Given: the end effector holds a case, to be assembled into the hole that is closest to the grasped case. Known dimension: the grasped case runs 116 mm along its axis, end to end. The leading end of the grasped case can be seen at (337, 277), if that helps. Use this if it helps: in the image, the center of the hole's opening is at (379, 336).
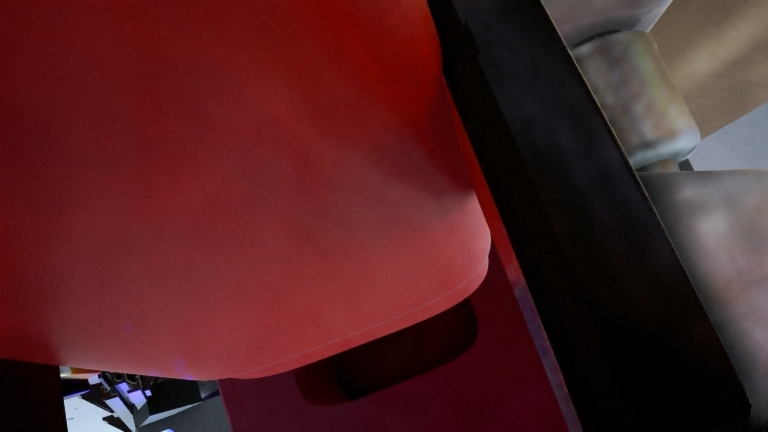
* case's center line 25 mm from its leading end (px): (287, 239)
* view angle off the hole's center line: 17 degrees
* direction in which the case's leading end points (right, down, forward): [0.16, 0.23, 0.96]
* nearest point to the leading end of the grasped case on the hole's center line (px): (245, 316)
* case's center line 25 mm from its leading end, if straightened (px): (258, 250)
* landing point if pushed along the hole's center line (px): (440, 312)

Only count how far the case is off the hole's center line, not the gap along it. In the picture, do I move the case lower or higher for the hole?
Move it lower in the picture.

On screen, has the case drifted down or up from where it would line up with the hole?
Up

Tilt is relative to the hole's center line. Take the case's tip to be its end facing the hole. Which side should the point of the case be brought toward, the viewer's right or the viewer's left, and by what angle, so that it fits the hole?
The viewer's right, 7°

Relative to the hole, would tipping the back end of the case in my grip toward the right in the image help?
No

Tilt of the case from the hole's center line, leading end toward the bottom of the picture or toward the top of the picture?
down

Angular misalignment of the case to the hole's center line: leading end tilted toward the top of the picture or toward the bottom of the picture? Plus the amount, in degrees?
2 degrees down

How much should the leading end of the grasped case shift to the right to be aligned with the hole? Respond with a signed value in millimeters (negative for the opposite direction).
-13.6

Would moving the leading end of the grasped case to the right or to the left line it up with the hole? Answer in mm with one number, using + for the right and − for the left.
-13.6
